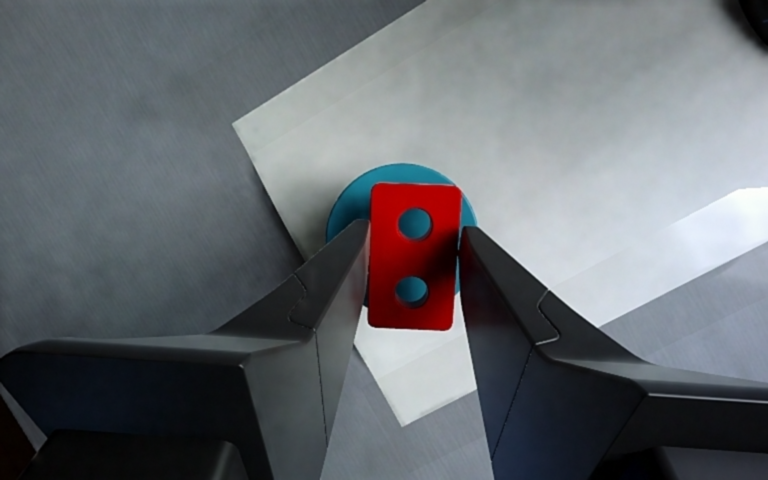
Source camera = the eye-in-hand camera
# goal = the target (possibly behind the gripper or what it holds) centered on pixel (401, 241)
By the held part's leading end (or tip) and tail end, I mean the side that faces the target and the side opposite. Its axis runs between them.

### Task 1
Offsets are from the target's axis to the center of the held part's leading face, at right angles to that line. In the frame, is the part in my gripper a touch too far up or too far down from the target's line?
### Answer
down

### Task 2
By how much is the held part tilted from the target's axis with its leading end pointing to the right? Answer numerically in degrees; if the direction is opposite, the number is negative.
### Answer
-2

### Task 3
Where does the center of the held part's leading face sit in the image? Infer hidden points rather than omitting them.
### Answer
x=412, y=254

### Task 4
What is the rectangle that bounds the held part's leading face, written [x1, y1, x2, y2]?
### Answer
[368, 181, 458, 322]

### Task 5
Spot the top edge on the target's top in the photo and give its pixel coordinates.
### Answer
x=401, y=162

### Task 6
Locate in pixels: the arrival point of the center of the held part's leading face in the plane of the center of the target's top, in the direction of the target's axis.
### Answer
x=411, y=250

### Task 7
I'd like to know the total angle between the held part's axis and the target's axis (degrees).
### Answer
6°
